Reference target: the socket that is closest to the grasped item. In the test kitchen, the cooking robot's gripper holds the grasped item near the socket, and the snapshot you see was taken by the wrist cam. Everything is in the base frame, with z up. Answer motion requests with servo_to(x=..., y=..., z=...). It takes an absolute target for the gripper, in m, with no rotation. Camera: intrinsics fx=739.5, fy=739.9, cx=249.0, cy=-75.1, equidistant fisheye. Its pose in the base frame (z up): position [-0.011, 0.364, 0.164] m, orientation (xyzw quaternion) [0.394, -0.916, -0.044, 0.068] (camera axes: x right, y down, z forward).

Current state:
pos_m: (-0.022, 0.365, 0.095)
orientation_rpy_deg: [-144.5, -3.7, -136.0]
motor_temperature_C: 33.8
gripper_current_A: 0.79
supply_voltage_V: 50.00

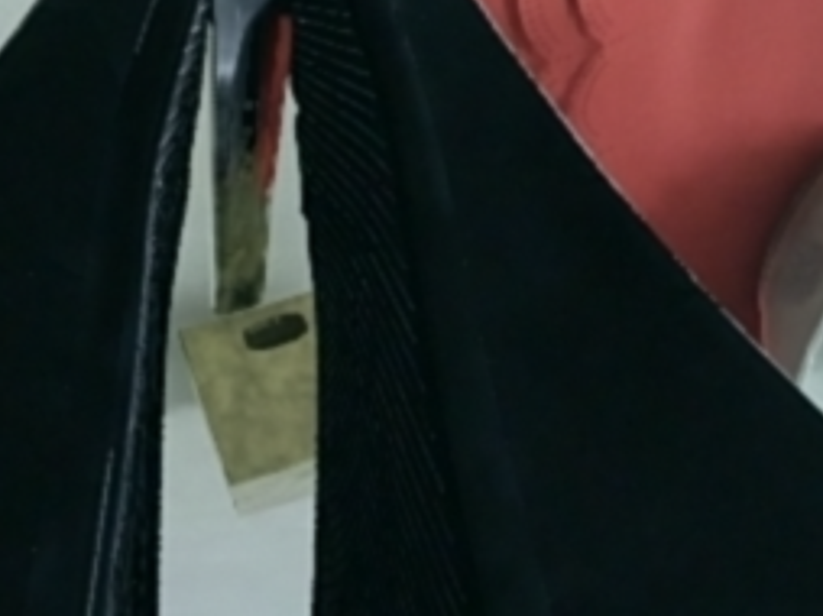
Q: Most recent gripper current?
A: 0.79 A

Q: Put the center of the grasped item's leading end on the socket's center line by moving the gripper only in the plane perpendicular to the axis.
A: servo_to(x=-0.028, y=0.361, z=0.099)

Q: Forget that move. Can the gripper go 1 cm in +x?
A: servo_to(x=-0.012, y=0.365, z=0.095)
